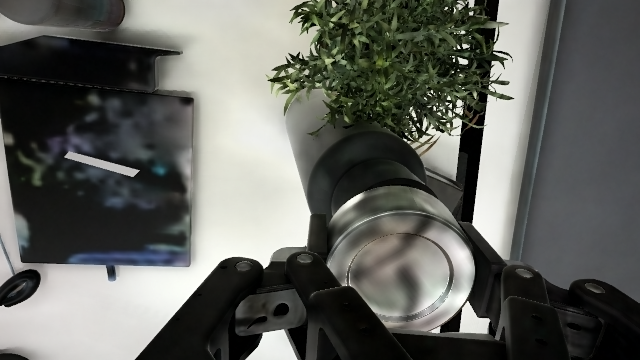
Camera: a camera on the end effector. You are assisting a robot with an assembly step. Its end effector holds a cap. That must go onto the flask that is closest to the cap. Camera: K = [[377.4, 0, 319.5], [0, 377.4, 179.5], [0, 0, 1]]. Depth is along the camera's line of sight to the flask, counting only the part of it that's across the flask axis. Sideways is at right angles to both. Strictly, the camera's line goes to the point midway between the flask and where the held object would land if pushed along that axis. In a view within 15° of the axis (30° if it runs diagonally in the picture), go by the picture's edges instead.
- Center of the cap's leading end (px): x=390, y=247
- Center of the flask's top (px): x=393, y=227
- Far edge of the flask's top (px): x=418, y=263
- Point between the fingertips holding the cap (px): x=386, y=232
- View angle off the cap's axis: 33°
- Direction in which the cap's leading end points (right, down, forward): [0.02, -0.37, 0.93]
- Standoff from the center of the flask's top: 17.4 mm
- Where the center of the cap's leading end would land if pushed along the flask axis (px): x=378, y=228

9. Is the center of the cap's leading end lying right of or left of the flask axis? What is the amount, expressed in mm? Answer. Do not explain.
6.3 mm left

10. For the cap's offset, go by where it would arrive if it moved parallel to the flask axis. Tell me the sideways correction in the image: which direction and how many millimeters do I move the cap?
Right, 6.3 mm

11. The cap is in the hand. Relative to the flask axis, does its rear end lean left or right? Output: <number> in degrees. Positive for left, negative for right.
9

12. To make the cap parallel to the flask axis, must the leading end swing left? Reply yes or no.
Yes
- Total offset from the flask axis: 7.5 mm
